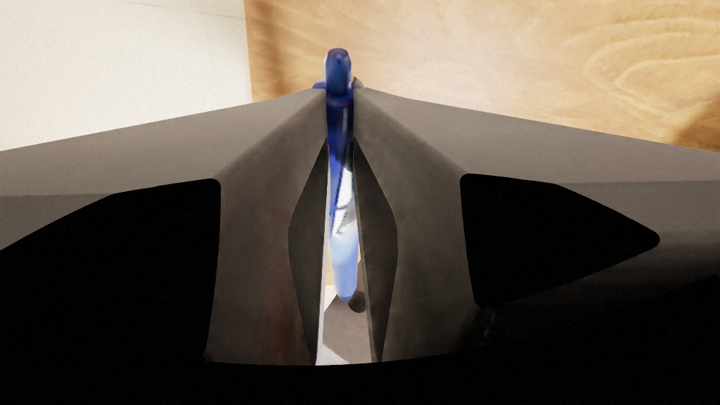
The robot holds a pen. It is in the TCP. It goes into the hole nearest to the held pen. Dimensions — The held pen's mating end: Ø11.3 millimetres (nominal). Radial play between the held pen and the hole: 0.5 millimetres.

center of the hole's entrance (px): [358, 301]
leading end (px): [345, 299]
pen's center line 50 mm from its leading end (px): [344, 258]
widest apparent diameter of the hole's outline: 23 px
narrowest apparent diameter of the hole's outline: 21 px
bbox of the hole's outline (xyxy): [347, 290, 369, 312]
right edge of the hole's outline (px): [369, 302]
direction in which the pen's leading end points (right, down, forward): [-0.02, 0.58, 0.81]
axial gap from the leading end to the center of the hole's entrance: 0.5 mm
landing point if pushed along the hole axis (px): [345, 300]
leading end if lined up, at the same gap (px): [358, 301]

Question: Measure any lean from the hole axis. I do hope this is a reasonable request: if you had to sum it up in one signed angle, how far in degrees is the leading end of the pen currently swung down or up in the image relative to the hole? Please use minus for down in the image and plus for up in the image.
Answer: +2°

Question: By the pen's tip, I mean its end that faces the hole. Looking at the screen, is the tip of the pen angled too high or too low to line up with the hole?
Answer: Too high

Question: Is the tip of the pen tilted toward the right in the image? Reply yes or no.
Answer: yes

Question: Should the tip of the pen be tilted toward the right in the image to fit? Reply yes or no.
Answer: no

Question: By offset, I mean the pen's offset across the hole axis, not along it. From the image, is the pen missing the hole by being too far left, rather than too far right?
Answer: Yes

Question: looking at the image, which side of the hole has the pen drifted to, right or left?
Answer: left
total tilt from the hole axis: 15 degrees
